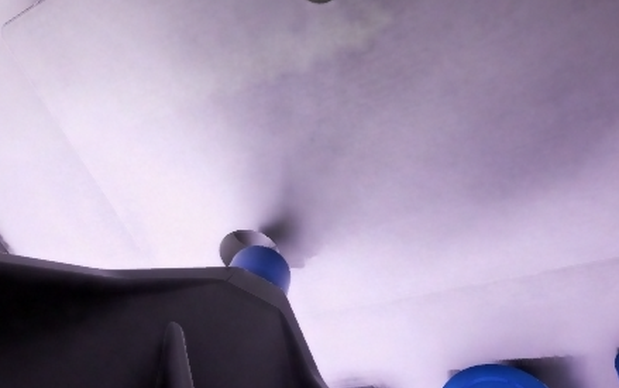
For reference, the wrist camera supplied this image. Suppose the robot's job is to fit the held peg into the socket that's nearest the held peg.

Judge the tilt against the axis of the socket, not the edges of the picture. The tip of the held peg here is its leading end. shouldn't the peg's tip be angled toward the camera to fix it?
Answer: yes

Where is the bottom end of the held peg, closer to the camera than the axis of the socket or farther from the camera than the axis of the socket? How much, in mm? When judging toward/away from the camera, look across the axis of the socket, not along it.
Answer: Closer, 1.5 mm

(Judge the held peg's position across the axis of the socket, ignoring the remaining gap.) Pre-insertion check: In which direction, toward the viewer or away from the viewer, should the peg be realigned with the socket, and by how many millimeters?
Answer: Away from the viewer, 1.5 mm

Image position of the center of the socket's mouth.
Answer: (248, 255)

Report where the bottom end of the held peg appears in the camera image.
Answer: (260, 274)

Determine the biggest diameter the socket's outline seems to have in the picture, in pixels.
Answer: 61 px

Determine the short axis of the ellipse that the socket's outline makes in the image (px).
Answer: 47 px

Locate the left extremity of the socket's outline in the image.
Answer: (219, 246)

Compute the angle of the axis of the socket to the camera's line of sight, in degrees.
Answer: 40.6 degrees

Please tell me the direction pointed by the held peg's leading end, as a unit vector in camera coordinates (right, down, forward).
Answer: [0.24, -0.18, 0.95]

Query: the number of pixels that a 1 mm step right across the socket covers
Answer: 3.6

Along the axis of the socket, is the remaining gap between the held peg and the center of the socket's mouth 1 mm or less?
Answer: No

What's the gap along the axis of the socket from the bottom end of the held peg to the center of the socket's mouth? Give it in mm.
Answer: 7.6 mm

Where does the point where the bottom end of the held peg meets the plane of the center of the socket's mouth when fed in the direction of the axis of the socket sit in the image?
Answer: (264, 255)
